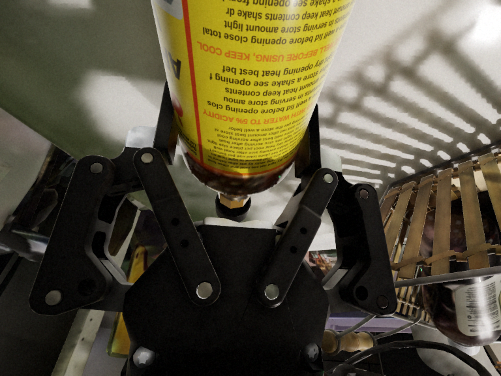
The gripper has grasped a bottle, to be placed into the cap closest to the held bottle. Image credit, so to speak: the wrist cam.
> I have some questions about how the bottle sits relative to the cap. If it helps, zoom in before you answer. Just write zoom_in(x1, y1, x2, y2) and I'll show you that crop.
zoom_in(170, 120, 290, 240)
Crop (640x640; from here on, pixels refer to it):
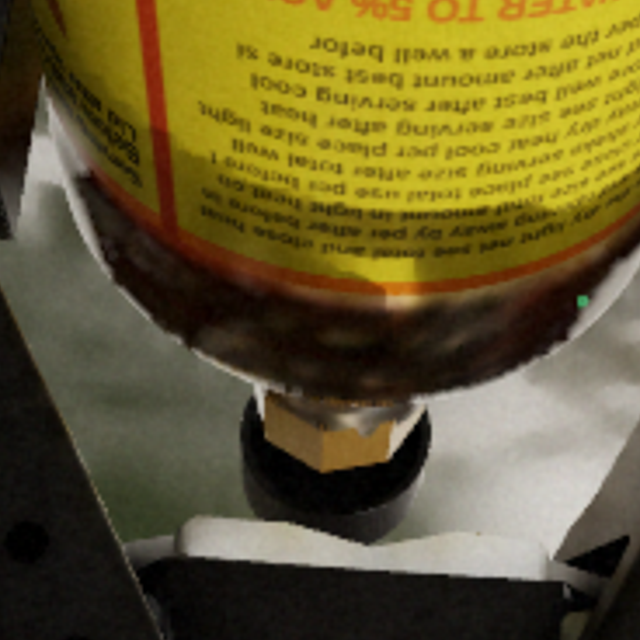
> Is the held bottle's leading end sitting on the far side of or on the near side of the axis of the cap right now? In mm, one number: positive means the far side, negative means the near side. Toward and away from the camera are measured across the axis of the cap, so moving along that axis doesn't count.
-1.6
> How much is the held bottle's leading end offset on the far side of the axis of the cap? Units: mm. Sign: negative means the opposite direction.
-1.6
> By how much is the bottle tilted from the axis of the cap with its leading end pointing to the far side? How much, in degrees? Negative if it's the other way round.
0
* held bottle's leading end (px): (337, 399)
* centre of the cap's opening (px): (336, 429)
